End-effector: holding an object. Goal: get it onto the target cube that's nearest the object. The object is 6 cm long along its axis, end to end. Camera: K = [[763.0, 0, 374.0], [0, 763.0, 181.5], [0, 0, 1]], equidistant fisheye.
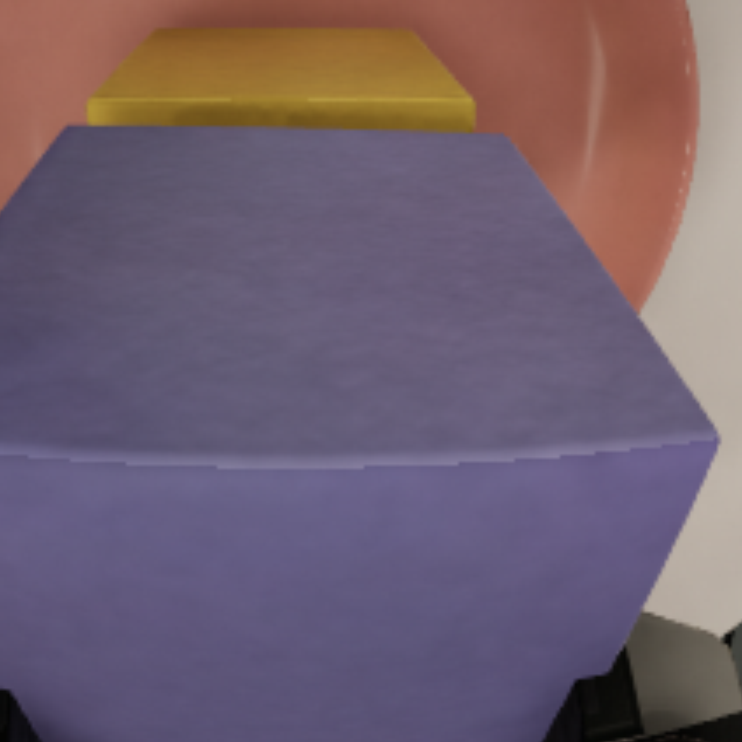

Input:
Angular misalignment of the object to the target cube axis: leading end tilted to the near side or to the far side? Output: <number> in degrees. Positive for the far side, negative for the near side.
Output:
-2

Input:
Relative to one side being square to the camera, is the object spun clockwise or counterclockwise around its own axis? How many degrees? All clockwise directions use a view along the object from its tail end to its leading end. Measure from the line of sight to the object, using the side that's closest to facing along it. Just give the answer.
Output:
0°

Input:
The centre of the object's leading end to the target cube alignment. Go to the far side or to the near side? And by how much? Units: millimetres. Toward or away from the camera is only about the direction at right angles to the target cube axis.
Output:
Far side, 0.8 mm

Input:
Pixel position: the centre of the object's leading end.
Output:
(283, 316)

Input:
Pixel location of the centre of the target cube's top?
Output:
(281, 279)

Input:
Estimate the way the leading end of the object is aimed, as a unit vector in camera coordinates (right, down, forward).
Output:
[-0.10, -0.40, 0.91]

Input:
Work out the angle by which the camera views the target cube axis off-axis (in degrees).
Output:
29°

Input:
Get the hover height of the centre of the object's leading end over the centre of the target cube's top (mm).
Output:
12.8 mm

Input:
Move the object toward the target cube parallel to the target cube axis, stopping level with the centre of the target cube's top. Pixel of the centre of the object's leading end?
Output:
(283, 275)
